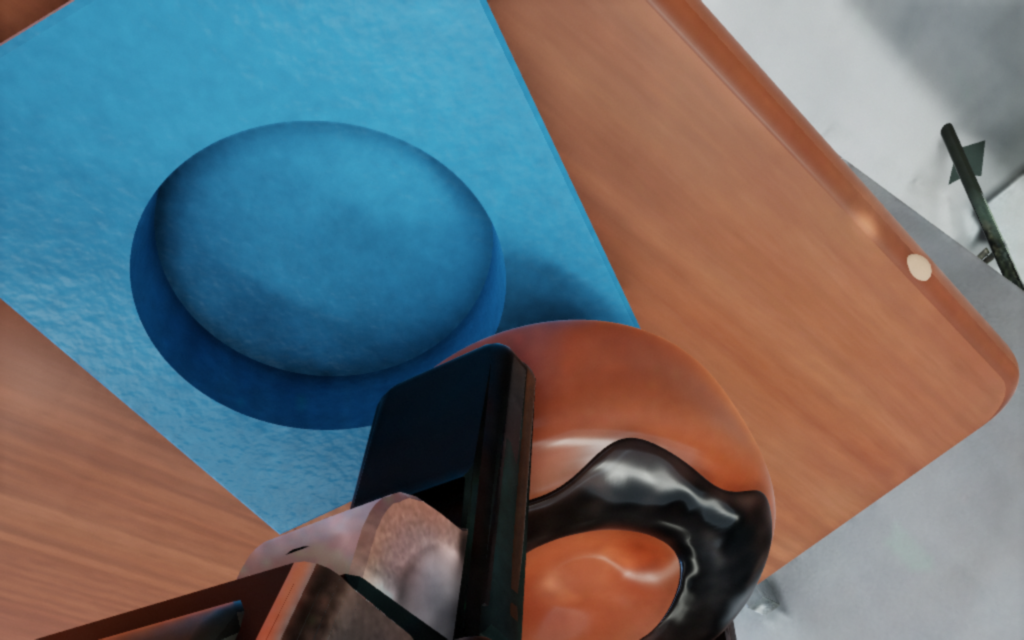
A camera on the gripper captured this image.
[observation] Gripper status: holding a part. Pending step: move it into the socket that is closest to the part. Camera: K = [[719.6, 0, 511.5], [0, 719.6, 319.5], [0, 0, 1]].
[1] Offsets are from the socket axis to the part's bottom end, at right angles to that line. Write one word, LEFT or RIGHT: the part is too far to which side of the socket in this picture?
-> RIGHT
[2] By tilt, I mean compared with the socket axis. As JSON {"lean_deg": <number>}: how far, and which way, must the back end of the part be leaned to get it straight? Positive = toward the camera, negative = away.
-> {"lean_deg": -2}
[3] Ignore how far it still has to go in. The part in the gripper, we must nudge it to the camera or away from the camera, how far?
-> To the camera, 22 mm.
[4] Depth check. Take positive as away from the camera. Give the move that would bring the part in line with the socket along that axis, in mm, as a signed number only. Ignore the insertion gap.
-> -22
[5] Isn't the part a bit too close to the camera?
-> No
